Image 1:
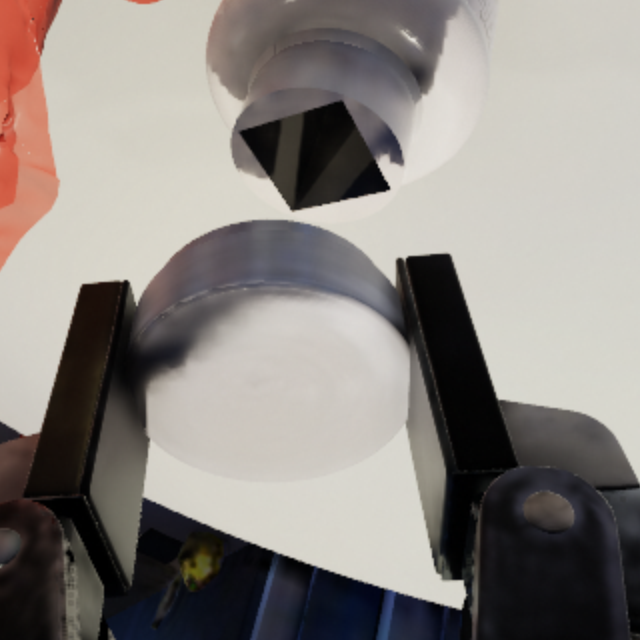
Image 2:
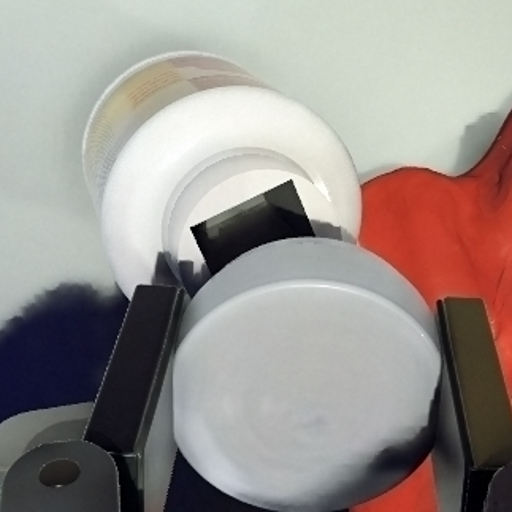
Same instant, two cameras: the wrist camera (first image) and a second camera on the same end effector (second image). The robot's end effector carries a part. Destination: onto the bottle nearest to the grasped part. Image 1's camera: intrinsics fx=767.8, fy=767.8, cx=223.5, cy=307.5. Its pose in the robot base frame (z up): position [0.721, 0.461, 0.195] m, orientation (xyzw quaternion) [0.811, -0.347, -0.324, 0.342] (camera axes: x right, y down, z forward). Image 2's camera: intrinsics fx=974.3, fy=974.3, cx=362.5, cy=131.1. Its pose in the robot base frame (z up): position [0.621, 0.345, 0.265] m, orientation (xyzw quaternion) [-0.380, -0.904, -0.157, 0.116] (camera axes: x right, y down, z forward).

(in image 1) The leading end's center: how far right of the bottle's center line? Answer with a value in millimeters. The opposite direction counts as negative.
1
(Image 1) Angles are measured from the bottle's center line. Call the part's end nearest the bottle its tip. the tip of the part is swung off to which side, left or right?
left
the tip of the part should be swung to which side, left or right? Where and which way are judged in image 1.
right
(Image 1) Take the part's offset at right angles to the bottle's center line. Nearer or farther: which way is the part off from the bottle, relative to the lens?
Nearer
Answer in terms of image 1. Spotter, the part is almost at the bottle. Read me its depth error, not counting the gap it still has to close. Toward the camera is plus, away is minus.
+3 mm
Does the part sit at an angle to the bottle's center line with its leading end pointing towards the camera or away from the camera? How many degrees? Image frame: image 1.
away, 16°
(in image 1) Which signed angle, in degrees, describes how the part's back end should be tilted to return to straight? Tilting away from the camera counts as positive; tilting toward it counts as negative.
+16°
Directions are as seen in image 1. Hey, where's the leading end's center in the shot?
(268, 319)
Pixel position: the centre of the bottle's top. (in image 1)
(314, 161)
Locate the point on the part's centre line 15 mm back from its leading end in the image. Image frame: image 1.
(269, 392)
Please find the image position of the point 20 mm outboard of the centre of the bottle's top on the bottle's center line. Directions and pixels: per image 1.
(287, 242)
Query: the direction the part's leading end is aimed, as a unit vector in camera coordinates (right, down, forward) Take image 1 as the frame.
[0.04, -0.66, 0.75]
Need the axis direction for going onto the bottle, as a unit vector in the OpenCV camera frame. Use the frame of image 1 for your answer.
[0.29, -0.78, 0.56]
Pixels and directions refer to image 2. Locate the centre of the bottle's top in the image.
(262, 250)
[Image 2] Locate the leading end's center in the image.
(308, 340)
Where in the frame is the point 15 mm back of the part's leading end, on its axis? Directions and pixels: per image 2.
(307, 402)
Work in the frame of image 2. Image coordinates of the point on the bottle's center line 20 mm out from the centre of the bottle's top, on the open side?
(289, 286)
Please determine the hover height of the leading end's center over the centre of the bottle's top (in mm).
38 mm
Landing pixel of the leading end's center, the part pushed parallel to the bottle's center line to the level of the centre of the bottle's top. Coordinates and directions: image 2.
(253, 262)
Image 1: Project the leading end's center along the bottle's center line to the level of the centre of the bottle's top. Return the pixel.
(323, 152)
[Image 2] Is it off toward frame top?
No
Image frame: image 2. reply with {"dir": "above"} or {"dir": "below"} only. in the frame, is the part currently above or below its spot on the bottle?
{"dir": "below"}
